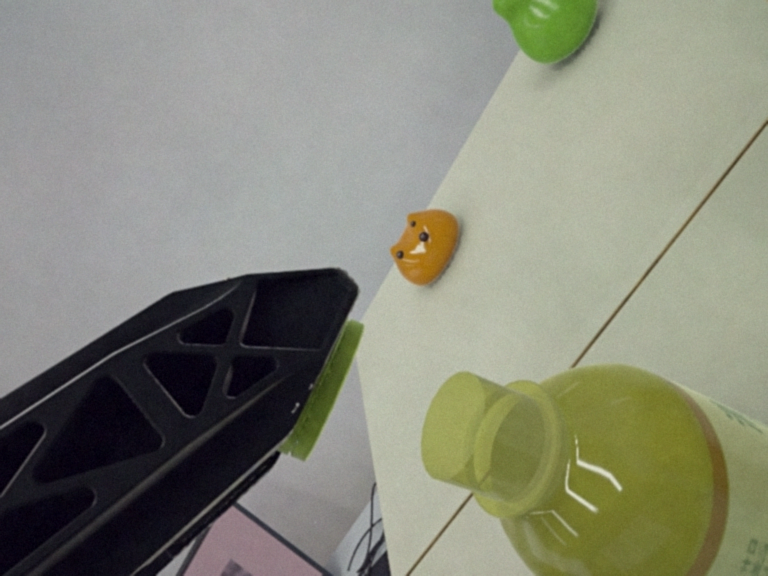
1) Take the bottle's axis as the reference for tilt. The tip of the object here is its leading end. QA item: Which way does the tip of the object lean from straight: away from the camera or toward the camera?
The tip leans 15° toward the camera.

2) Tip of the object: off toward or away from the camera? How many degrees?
Toward, 15°

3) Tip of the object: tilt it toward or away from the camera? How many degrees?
Away, 15°

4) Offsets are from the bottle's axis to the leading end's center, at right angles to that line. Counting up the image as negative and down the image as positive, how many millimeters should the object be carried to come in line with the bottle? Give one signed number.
-1.7 mm

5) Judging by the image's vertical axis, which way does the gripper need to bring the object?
Up

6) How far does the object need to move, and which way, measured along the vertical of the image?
1.7 mm toward the top

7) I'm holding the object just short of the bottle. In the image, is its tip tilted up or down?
Down

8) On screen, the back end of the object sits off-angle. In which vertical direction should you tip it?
Down
